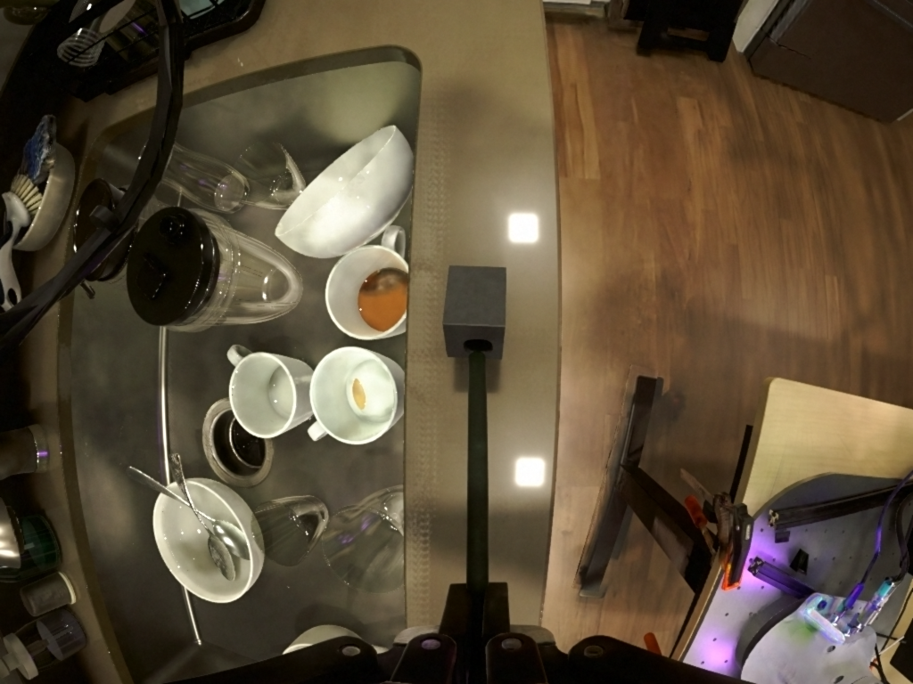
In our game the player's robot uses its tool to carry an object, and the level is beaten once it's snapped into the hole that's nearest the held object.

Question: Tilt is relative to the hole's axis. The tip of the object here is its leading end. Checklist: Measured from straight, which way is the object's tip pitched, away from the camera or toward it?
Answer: The tip is pitched 12° away from the camera.

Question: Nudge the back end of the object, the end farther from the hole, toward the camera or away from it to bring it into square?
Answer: Away from it

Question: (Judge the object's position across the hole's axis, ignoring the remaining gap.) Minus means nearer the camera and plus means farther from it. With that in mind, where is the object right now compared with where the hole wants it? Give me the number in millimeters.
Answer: +3.0 mm

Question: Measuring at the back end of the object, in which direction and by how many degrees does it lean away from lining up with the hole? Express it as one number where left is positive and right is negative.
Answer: -3°

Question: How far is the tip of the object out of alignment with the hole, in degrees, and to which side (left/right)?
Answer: 3 degrees, left

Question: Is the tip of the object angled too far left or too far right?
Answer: Too far left
